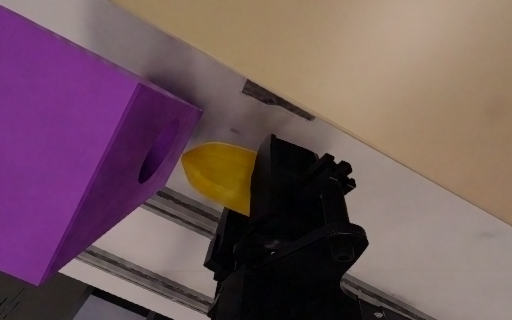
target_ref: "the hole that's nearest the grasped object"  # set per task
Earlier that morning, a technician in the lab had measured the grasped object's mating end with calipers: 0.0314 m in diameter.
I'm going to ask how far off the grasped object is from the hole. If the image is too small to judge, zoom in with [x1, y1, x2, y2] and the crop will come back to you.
[60, 60, 250, 250]
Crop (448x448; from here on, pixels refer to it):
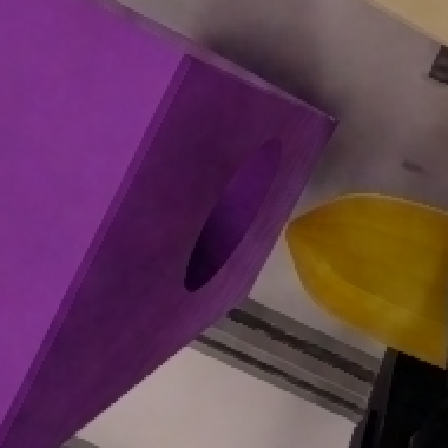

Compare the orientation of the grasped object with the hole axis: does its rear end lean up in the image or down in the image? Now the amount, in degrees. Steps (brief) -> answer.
Leading end at [286, 228]
30 mm back along its center line: [424, 279]
If it were straight, that would be at [421, 298]
The difference has a component of 18.7 px up in the image
At about 4.85 px/mm, that's 18.7 / 4.85 = 3.9 mm
Its rear end leans asin(3.9 / 30) = 7° that way, so its leading end points down in the image
=> up, 7°

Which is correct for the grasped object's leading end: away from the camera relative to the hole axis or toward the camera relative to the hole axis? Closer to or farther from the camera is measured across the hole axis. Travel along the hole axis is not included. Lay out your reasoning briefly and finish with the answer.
Leading end at [286, 228], hole at [236, 214]
Gap along the axis ≈ 10.2 mm
Pushed straight in, it lands at [238, 203]
Its miss has a component of 3.9 px toward the camera
Scale that way ≈ 1.19 px/mm
Offset = 3.9 / 1.19 = 3.3 mm
=> toward

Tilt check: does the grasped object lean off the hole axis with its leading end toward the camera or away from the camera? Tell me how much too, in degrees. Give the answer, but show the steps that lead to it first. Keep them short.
If it were straight, the grasped object would be seen about 82° from end-on
It's seen about 92° from end-on
Its rear end leans 92 - 82 = 10° away from the camera, so its leading end points toward the camera
=> toward, 10°

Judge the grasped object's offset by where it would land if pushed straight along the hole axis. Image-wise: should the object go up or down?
Down

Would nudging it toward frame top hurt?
Yes
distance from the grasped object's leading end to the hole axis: 3.9 mm
